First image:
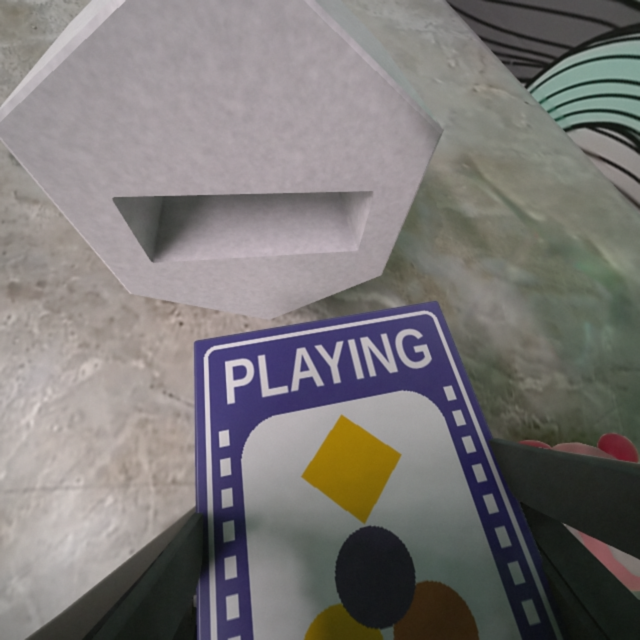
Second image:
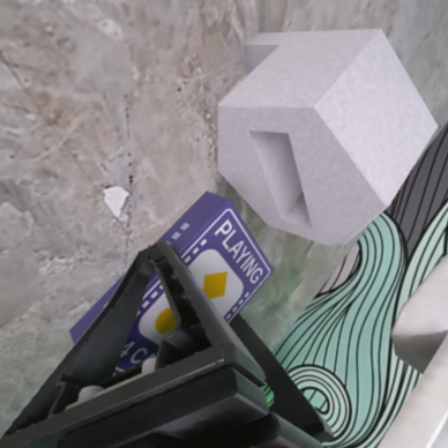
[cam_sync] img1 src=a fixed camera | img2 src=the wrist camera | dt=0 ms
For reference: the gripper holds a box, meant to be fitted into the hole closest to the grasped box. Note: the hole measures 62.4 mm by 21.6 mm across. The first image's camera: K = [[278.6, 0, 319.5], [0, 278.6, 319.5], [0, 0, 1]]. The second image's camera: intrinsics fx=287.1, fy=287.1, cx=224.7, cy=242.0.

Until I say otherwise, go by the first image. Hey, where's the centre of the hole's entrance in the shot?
(257, 228)
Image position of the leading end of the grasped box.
(319, 333)
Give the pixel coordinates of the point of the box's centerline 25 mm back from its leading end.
(339, 429)
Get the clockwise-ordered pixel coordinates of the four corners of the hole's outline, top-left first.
(110, 197), (375, 190), (358, 250), (151, 262)
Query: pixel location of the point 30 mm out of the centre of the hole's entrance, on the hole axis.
(263, 323)
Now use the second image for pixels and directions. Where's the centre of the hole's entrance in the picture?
(283, 184)
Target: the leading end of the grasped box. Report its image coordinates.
(243, 233)
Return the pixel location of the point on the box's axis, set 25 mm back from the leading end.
(213, 267)
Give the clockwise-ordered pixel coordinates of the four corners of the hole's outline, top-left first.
(248, 130), (288, 133), (312, 229), (281, 219)
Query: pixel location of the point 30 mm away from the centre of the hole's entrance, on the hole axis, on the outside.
(250, 226)
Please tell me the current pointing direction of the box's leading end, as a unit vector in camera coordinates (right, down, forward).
[0.66, -0.72, 0.22]
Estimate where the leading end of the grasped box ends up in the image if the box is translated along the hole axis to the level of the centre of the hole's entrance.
(271, 199)
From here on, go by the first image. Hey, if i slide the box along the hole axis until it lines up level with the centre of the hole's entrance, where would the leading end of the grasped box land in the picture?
(306, 257)
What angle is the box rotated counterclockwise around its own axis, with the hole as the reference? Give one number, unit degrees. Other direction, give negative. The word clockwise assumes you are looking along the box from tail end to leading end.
4.9
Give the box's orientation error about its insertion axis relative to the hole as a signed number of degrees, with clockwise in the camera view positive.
-4.9°
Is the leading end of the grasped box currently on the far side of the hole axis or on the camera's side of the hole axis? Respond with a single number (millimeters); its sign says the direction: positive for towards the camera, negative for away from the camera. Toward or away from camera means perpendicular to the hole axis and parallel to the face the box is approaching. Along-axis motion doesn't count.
-14
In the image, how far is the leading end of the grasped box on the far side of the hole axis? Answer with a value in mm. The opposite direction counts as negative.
14
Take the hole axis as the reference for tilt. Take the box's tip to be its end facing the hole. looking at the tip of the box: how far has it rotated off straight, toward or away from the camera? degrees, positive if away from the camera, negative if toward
-6.1°
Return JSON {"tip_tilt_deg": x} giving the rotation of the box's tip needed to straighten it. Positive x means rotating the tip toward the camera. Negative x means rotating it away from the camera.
{"tip_tilt_deg": -6.1}
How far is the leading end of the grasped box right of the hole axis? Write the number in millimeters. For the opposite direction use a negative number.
13
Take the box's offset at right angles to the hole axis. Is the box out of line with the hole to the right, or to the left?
right
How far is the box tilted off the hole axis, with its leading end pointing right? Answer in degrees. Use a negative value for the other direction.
-1.7
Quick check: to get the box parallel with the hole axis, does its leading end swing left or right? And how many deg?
1.7 deg right
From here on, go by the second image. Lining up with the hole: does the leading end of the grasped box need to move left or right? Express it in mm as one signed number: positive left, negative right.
0
